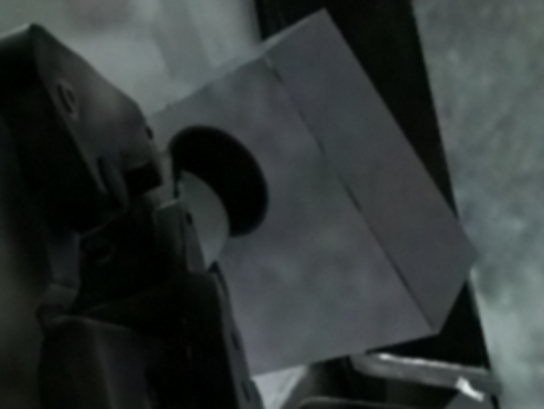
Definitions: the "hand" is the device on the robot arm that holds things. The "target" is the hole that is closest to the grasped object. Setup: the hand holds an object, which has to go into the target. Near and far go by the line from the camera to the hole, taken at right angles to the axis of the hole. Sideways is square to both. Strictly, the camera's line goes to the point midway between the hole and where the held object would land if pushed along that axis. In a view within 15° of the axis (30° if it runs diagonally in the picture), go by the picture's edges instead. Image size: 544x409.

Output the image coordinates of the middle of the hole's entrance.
(214, 181)

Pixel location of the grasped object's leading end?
(182, 213)

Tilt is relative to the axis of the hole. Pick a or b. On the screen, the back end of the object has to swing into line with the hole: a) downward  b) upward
b

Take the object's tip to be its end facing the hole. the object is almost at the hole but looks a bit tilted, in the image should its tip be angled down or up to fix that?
its tip should be angled down.

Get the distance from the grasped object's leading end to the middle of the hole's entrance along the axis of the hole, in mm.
3.3 mm

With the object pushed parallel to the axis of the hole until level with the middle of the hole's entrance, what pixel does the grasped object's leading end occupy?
(190, 206)

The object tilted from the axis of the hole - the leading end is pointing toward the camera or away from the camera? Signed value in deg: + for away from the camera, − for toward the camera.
+2

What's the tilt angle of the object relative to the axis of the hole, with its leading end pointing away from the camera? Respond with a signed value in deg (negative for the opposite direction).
+2

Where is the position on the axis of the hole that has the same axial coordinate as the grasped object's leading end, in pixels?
(206, 188)

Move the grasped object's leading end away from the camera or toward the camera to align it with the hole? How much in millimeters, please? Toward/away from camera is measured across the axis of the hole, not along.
Toward, 10.5 mm

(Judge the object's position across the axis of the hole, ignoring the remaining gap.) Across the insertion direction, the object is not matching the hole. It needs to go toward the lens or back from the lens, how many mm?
Toward the lens, 10.5 mm.
